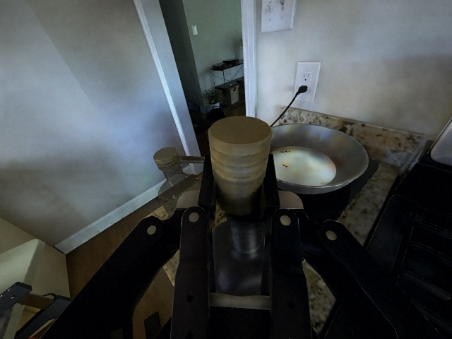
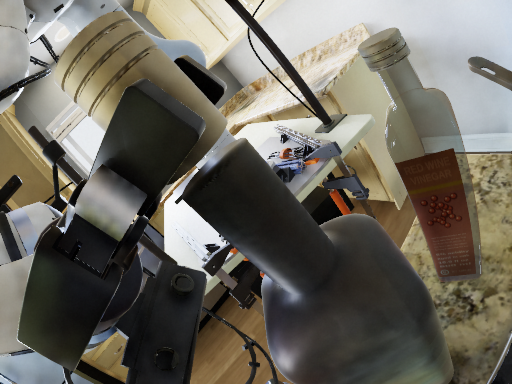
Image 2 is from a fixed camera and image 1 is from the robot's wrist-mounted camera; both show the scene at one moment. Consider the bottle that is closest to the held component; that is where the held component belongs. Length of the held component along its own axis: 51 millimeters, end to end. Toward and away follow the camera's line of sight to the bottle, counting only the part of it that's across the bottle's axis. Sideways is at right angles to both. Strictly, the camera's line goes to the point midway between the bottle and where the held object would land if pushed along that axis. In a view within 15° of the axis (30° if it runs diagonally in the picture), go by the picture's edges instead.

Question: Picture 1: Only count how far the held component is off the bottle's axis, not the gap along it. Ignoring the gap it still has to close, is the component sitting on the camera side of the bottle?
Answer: Yes

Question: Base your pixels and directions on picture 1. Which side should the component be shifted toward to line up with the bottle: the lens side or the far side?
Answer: the far side

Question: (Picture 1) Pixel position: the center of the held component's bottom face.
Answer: [238, 196]

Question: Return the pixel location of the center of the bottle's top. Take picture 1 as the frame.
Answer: [242, 200]

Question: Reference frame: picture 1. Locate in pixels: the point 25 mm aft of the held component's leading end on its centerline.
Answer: [238, 169]

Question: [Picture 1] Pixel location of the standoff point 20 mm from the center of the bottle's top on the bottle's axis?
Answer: [241, 181]

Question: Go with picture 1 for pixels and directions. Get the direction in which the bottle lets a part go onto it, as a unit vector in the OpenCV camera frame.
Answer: [0.12, 0.76, 0.64]

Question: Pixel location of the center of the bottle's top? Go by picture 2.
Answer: [212, 167]

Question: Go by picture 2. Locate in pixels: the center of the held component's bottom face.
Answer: [194, 151]

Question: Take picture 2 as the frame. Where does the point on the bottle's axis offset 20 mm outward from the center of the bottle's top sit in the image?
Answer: [171, 122]

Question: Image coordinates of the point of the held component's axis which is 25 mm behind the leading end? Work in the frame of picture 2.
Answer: [141, 99]

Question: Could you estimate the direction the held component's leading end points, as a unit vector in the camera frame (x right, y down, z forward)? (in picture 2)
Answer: [0.63, 0.63, 0.46]

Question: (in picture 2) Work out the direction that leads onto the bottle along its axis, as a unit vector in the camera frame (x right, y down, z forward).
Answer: [0.62, 0.68, 0.39]

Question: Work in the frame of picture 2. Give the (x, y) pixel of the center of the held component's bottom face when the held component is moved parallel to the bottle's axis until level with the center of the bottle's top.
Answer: [209, 166]

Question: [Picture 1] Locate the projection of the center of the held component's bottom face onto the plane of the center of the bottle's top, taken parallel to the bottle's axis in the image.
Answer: [238, 203]
